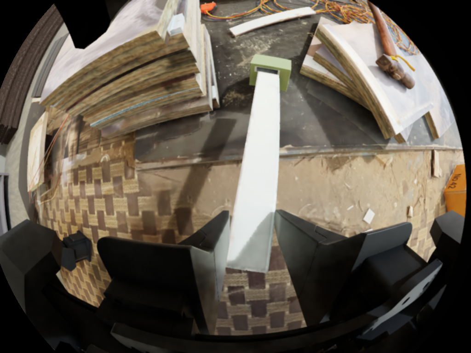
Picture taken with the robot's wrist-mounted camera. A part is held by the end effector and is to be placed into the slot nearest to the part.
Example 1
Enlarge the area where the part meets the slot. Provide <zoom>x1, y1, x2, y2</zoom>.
<zoom>220, 30, 320, 130</zoom>
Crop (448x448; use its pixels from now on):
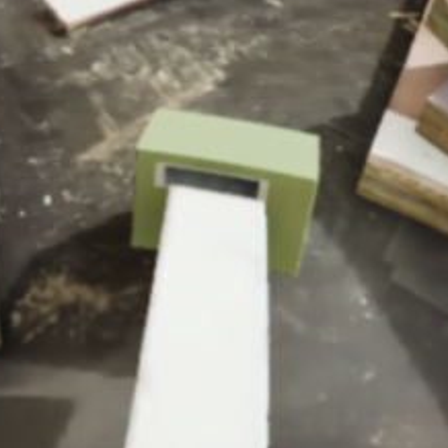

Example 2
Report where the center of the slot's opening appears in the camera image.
(211,182)

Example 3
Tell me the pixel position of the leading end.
(216,200)

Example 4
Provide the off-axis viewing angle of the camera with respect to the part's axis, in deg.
28 degrees

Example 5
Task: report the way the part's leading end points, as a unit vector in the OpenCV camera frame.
[0.17, -0.88, 0.45]

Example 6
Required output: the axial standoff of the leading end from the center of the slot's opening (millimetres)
12 mm

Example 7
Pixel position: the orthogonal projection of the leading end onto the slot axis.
(206,199)

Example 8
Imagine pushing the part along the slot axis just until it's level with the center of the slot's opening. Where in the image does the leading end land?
(220,184)

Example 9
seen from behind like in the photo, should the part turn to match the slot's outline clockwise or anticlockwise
anticlockwise

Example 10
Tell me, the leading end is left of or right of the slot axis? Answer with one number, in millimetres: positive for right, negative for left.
3

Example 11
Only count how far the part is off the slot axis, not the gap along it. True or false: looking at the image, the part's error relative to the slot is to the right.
True

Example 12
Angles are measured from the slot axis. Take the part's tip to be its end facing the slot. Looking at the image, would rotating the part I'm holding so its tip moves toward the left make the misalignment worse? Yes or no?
Yes
